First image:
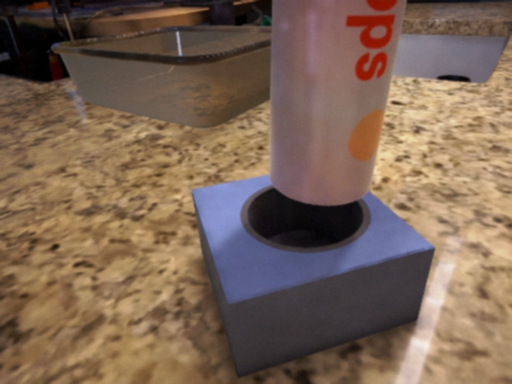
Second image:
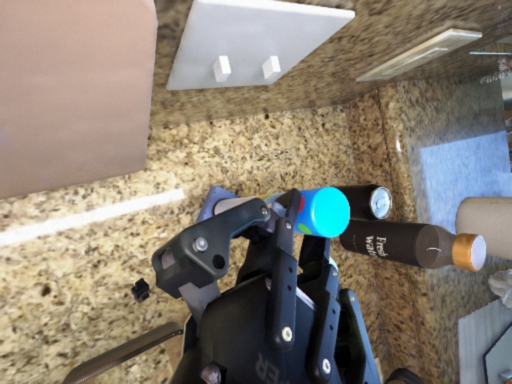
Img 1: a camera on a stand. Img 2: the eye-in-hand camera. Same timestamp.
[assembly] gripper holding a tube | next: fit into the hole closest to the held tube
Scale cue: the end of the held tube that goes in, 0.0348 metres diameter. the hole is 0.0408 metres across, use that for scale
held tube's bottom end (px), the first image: (319, 179)
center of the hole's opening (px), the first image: (304, 211)
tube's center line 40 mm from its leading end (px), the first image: (333, 57)
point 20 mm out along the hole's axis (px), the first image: (305, 160)
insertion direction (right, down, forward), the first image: [0.05, 0.86, 0.51]
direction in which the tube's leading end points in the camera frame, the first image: [-0.01, 0.85, 0.53]
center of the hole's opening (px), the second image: (225, 212)
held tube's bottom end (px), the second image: (225, 211)
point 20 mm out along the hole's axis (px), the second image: (230, 213)
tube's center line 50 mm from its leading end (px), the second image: (237, 211)
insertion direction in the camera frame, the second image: [-0.46, 0.02, 0.89]
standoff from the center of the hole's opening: 11.7 mm
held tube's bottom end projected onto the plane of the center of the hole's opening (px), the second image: (222, 210)
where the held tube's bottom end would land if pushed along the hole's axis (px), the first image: (317, 208)

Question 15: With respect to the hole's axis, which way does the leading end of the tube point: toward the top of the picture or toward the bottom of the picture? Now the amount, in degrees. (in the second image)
down, 3 deg

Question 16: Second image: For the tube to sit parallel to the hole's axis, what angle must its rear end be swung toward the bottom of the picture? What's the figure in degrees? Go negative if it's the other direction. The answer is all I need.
3

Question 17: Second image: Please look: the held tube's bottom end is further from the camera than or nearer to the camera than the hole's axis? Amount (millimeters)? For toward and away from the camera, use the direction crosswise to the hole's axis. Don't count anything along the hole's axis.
nearer, 4.9 mm

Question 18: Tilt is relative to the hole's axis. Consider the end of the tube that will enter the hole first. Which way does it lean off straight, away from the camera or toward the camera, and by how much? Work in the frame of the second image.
Away from the camera, 3°

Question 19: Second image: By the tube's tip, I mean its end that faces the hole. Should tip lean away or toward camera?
toward
